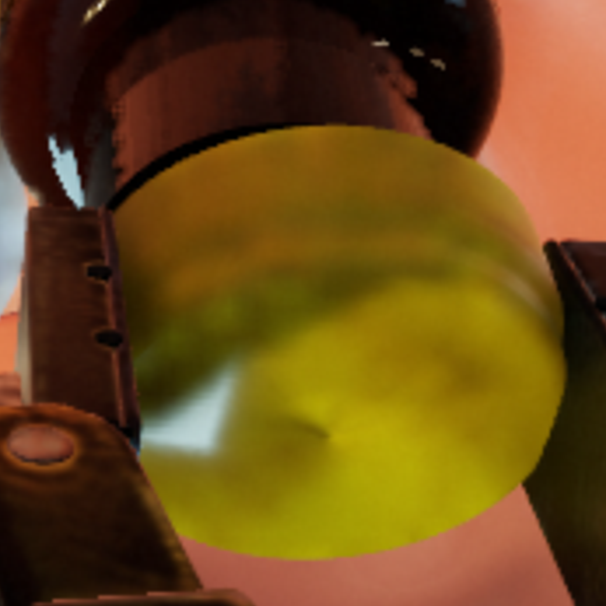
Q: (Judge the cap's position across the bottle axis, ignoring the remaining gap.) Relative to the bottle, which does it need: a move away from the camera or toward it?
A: toward

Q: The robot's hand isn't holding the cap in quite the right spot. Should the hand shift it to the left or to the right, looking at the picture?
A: It should shift it to the left.

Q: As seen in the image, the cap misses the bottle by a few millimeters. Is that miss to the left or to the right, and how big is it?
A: To the right, 3 mm

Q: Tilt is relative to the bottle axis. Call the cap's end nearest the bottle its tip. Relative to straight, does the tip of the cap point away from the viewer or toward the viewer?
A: toward
